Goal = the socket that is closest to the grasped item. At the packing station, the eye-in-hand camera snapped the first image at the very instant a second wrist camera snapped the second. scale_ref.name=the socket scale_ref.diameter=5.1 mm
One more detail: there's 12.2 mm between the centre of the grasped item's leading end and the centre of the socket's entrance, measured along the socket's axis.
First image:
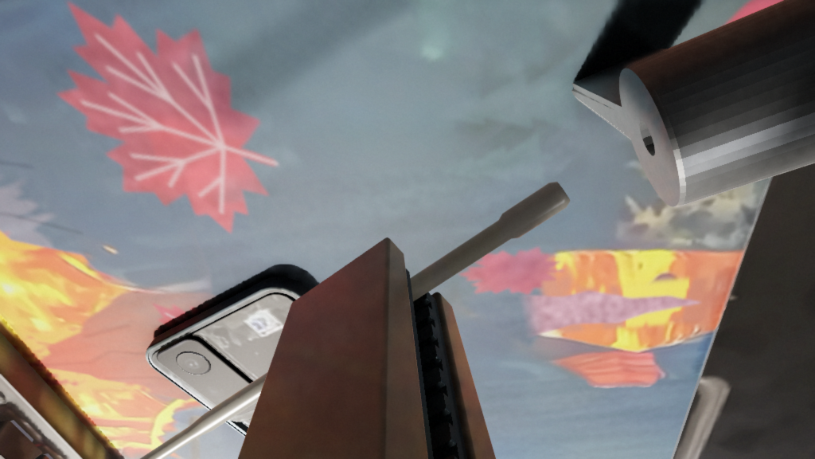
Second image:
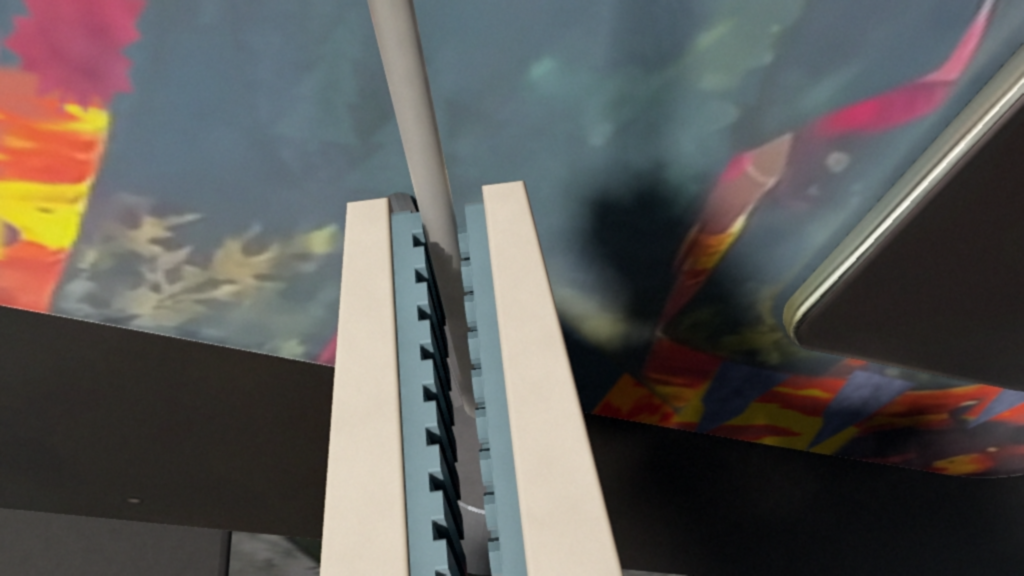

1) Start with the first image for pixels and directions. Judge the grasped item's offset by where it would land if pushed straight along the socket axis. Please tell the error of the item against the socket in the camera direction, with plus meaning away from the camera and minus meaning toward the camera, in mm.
+1.5 mm
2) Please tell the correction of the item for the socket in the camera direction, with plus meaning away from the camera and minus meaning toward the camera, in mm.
-1.5 mm
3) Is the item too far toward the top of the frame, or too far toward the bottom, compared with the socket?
Too far toward the bottom
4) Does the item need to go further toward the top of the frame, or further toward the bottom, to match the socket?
Further toward the top
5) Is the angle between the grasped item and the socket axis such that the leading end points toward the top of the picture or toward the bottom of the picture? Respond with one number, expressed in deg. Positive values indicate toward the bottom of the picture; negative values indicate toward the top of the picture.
-14
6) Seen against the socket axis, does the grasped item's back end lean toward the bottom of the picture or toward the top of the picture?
down
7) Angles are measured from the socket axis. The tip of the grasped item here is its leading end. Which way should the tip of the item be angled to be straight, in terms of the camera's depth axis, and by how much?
Toward the camera, 2°
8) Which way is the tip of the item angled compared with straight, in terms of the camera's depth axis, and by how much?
Away from the camera, 2°
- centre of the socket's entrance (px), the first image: [647, 138]
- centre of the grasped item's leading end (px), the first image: [563, 191]
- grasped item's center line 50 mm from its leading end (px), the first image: [306, 358]
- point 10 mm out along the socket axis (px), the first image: [572, 166]
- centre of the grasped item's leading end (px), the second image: [480, 407]
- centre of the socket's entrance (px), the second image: [495, 452]
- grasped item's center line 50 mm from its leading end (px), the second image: [430, 182]
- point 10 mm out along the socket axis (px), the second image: [502, 413]
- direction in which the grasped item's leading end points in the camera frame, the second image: [0.07, 0.53, 0.85]
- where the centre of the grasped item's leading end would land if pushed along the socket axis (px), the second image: [473, 454]
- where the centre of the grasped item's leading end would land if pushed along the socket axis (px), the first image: [652, 159]
